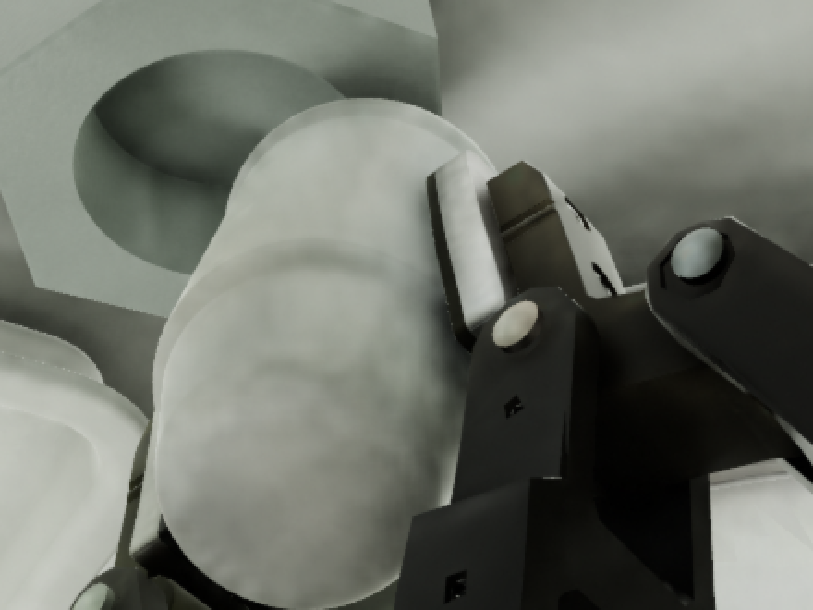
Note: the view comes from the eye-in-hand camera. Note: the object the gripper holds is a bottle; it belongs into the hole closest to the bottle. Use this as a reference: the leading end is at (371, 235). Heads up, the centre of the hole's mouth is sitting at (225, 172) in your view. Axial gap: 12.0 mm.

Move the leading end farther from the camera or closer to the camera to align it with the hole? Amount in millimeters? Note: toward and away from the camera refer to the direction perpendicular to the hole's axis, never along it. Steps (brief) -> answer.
Leading end at (371, 235), hole at (225, 172)
Gap along the axis ≈ 12.0 mm
Pushed straight in, it lands at (364, 184)
Its miss has a component of 22.0 px farther from the camera
Scale that way ≈ 4.85 px/mm
Offset = 22.0 / 4.85 = 4.5 mm
=> Closer, 4.5 mm
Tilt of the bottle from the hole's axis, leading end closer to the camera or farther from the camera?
Farther
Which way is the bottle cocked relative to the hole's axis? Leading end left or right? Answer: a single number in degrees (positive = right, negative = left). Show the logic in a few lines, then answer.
Leading end at (371, 235)
50 mm back along its center line: (322, 398)
If it were straight, that would be at (409, 515)
The difference has a component of 81.1 px left
At about 8.53 px/mm, that's 81.1 / 8.53 = 9.5 mm
Its back end leans asin(9.5 / 50) = 11° that way, so its leading end points right
=> 11
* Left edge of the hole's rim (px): (74, 182)
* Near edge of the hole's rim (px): (210, 49)
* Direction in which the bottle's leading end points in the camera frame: [0.07, -0.32, 0.95]
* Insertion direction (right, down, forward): [-0.13, -0.64, 0.76]
